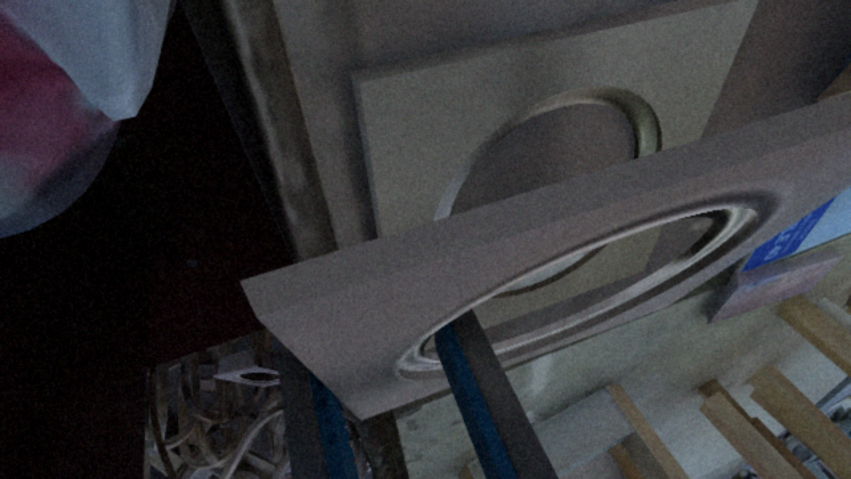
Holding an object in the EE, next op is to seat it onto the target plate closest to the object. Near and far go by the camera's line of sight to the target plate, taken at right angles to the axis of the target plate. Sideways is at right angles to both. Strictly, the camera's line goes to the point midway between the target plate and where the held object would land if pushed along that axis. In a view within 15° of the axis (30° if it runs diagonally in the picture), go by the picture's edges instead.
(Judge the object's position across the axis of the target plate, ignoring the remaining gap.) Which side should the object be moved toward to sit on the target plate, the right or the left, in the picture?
right
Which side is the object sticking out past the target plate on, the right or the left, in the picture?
left
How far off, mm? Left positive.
13.3 mm
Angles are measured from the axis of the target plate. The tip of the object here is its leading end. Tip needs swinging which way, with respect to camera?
Away from the camera.
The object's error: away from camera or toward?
Toward the camera.
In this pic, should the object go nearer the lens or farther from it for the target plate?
Farther
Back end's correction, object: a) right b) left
a
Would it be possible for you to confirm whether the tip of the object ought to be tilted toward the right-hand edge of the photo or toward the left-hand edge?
It ought to be tilted toward the left-hand edge.
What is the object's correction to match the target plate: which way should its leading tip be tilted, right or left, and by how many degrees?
Left, 12 degrees
